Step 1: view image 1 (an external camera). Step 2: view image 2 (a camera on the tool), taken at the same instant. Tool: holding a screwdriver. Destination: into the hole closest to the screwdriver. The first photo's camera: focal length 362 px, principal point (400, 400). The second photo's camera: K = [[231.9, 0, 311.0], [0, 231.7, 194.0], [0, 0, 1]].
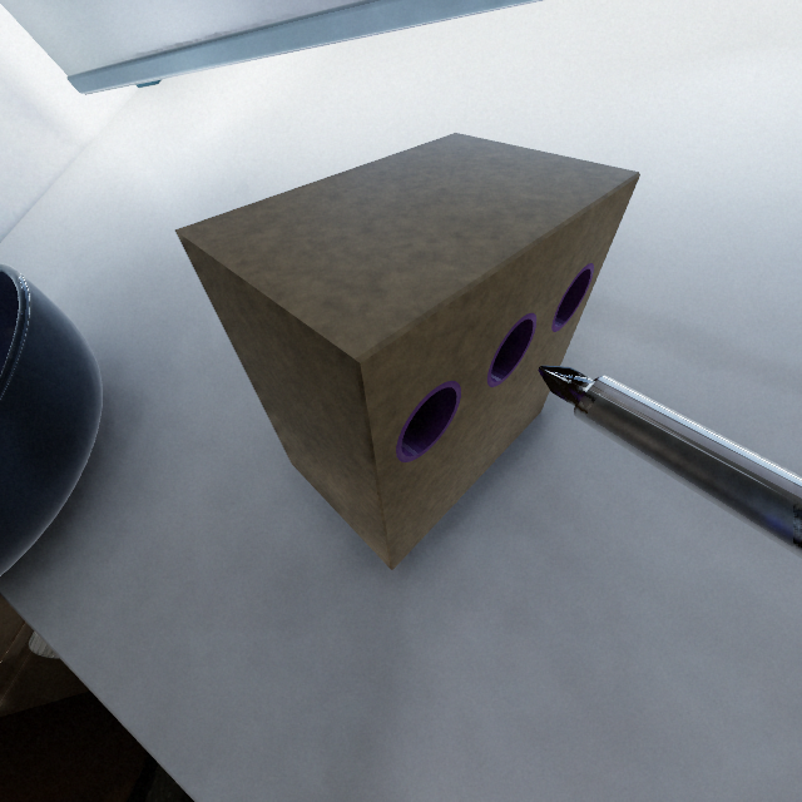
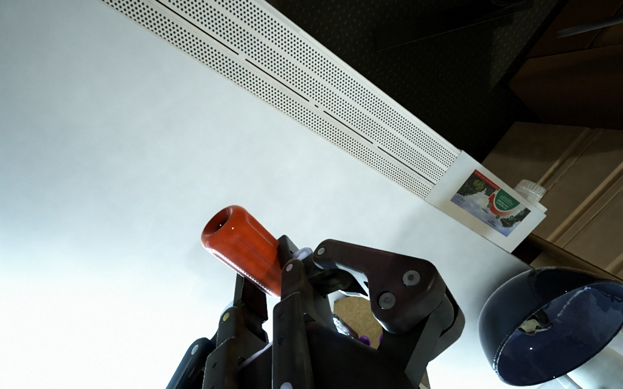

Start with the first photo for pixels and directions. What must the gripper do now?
Tilt the screwdriver's back end 9° farther from the camera, pivoting on its leading end. Then slide it straight in.

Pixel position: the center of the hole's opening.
(512, 351)

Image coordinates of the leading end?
(539, 367)

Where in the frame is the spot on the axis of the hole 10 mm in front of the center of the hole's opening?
(555, 374)

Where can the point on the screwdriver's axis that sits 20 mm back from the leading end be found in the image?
(635, 422)

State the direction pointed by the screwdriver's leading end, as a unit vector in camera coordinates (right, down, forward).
[-0.60, -0.53, 0.60]

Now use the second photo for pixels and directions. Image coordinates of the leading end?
(358, 341)

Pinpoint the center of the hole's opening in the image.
(362, 345)

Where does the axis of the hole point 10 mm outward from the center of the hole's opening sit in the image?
(357, 340)

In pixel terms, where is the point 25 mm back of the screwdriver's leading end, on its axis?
(347, 331)

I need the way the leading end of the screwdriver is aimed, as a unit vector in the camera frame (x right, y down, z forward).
[0.52, 0.68, 0.51]

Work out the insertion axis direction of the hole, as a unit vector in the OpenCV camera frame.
[0.62, 0.68, 0.39]

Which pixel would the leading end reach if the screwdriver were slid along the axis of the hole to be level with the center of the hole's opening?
(362, 344)

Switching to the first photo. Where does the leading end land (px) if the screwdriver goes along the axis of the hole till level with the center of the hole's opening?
(512, 353)

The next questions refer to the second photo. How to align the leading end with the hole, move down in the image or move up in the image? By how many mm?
0.4 mm down
